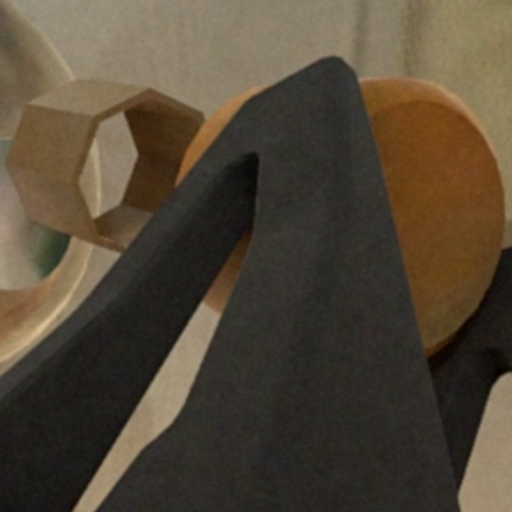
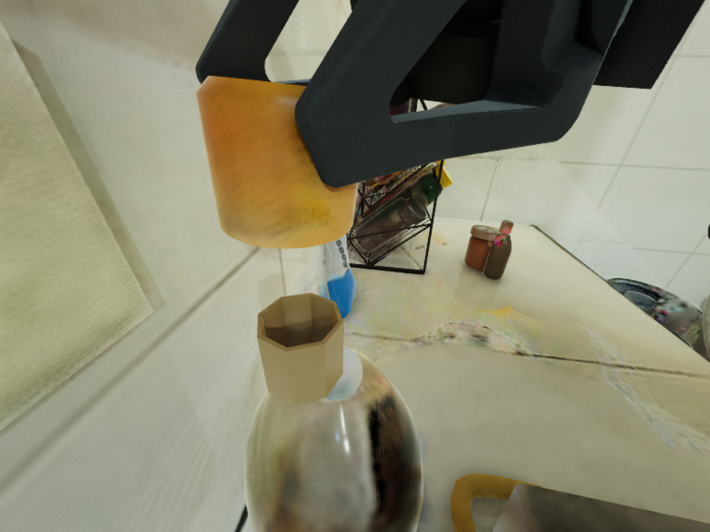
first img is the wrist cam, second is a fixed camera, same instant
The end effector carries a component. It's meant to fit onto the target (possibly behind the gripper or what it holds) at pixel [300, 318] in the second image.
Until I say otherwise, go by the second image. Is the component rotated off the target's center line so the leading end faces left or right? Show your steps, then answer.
Leading end at [289, 217]
20 mm back along its center line: [286, 132]
If it were straight, that would be at [281, 131]
The difference has a component of 4.2 px right
At about 4.64 px/mm, that's 4.2 / 4.64 = 0.9 mm
Its rear end leans asin(0.9 / 20) = 3° that way, so its leading end points left
So: Left
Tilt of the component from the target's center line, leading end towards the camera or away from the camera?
Away
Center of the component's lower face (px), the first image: [280, 209]
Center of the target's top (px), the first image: [149, 176]
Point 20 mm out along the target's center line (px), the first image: [218, 194]
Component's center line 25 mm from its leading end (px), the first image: [400, 233]
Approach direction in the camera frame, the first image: [-0.55, -0.21, 0.81]
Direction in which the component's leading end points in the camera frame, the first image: [-0.49, -0.16, 0.85]
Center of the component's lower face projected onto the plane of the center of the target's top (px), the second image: [299, 318]
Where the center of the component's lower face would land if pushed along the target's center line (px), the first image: [150, 175]
